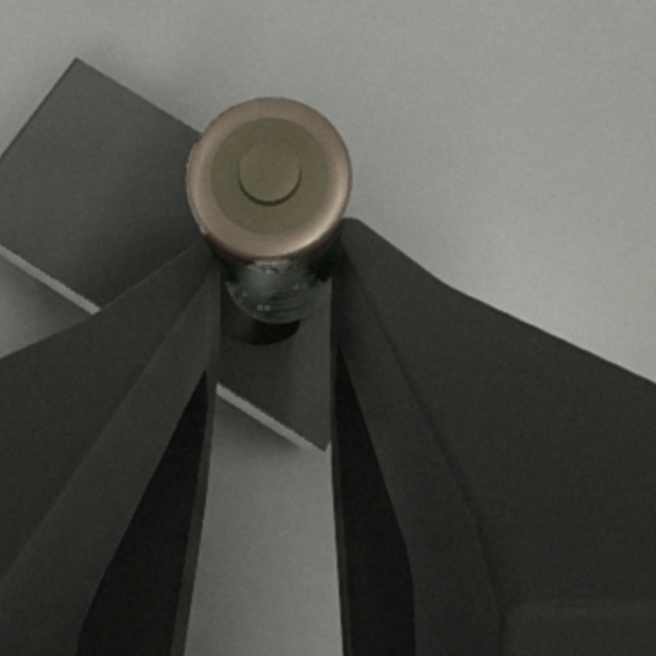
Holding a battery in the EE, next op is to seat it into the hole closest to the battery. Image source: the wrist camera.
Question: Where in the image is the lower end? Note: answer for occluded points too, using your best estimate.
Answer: (279, 266)
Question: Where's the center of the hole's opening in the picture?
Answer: (260, 280)
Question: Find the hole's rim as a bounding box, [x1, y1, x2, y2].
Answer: [199, 219, 321, 345]
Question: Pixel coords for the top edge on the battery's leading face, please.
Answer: (280, 212)
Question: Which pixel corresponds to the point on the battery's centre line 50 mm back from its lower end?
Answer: (269, 171)
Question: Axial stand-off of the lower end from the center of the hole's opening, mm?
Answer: Can't tell exactly from nearly end-on: probably 9 to 24 mm. A side view would help.
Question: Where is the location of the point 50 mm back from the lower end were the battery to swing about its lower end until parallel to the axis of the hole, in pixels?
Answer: (318, 176)
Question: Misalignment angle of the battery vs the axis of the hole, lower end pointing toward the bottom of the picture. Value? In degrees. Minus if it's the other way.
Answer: 0.4
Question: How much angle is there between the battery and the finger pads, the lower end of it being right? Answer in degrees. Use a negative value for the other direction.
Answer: 0.3
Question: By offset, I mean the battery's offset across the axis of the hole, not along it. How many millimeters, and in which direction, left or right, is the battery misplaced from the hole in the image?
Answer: 1.8 mm, right
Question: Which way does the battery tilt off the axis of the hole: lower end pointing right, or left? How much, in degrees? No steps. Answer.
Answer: right, 4.7 deg
